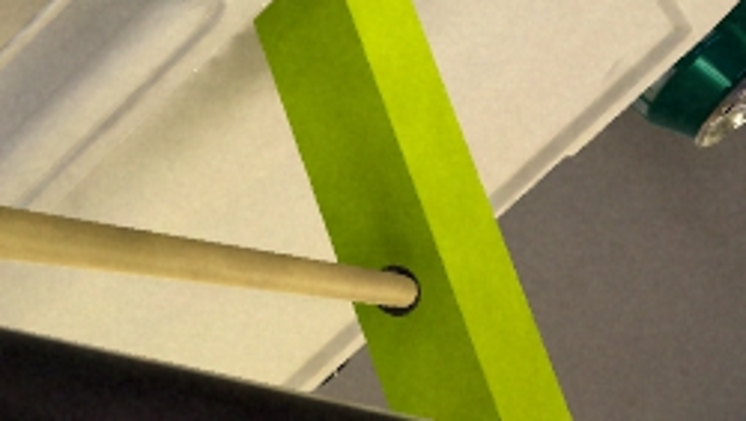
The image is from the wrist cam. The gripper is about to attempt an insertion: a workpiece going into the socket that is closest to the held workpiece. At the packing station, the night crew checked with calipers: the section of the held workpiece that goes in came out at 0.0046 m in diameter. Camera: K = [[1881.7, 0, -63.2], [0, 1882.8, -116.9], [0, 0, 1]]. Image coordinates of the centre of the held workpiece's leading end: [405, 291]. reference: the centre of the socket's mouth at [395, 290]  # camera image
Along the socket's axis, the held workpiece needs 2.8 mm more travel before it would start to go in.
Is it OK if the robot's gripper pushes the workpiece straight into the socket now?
No. Swing the workpiece's rear end 6 degrees toward the bottom of the picture, pivoting on its leading end. Shift the workpiece 2 mm to the far side. Then slide it straight in.
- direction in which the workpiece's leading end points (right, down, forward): [0.56, 0.23, 0.80]
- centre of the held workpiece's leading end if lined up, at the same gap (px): [389, 291]
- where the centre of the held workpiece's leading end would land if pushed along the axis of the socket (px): [412, 290]
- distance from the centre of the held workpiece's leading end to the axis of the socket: 2 mm
